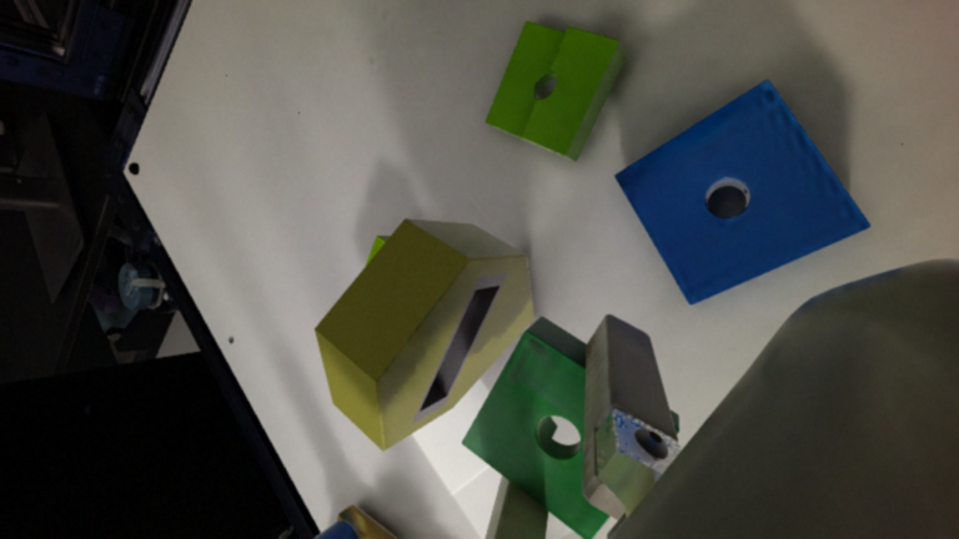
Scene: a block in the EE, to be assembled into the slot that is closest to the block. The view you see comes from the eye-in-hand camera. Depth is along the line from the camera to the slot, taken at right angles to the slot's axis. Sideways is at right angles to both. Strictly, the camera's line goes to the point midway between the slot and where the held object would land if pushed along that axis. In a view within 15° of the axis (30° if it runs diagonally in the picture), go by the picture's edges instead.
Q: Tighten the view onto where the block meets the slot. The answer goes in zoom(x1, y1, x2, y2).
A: zoom(360, 180, 660, 480)
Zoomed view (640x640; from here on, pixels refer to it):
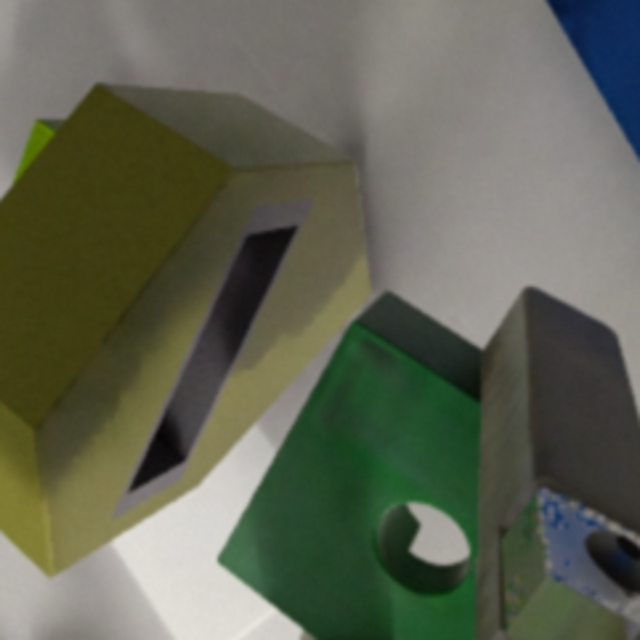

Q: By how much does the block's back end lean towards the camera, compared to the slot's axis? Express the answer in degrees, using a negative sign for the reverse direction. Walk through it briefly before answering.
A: If it were straight, the block would be seen about 77° from end-on
It's seen about 84° from end-on
Its back end leans 84 - 77 = 7° farther from the camera, so its leading end points closer to the camera
Final answer: -7

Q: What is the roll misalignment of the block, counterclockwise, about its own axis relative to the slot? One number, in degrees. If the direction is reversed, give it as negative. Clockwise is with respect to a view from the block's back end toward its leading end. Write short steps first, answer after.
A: Across its leading end, its midline runs from x=237, y=535 to x=370, y=302
Matched to the slot, that would run from x=233, y=539 to x=373, y=299
So it's rolled about 3° counterclockwise
Final answer: 3

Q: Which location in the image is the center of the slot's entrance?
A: x=213, y=359

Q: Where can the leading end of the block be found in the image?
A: x=299, y=425

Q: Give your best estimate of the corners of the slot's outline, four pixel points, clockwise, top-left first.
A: x=246, y=235, x=298, y=224, x=185, y=461, x=126, y=494

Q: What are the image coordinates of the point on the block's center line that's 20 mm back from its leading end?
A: x=388, y=488

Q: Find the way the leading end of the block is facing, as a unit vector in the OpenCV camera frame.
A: [-0.81, -0.51, 0.28]

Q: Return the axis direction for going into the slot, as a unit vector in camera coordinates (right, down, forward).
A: [-0.78, -0.48, 0.40]

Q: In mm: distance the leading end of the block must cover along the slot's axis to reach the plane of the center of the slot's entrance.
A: 22.4 mm

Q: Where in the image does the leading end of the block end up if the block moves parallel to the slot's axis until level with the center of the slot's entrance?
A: x=211, y=360

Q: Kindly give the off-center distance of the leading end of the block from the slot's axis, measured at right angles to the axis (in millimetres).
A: 0.4
